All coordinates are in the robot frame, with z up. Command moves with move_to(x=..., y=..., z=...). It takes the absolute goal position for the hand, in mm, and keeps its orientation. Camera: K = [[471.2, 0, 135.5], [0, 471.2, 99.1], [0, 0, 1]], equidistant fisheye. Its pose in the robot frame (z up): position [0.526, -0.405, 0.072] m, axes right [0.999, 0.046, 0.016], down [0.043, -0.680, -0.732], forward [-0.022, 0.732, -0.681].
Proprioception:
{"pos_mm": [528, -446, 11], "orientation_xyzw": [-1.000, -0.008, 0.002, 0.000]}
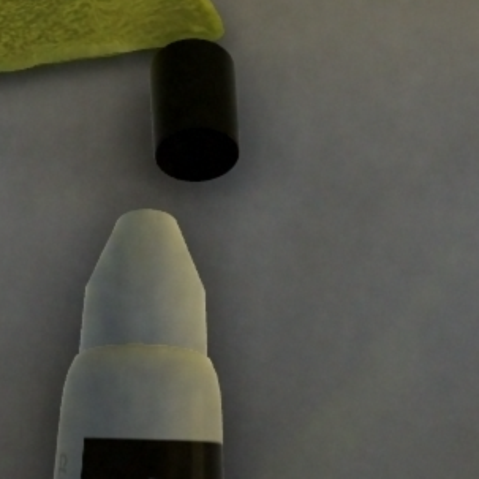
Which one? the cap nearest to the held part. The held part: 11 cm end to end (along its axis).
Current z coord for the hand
11 mm
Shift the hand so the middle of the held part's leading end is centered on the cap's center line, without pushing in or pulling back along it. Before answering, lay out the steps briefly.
Now at [528, -446, 11]
Move by [9, 0, -9]
x: 528 + 9 = 537
y: -446 + 0 = -446
z: 11 - 9 = 2
So: move_to(x=537, y=-446, z=2)
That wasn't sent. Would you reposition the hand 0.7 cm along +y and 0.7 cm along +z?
move_to(x=528, y=-439, z=18)
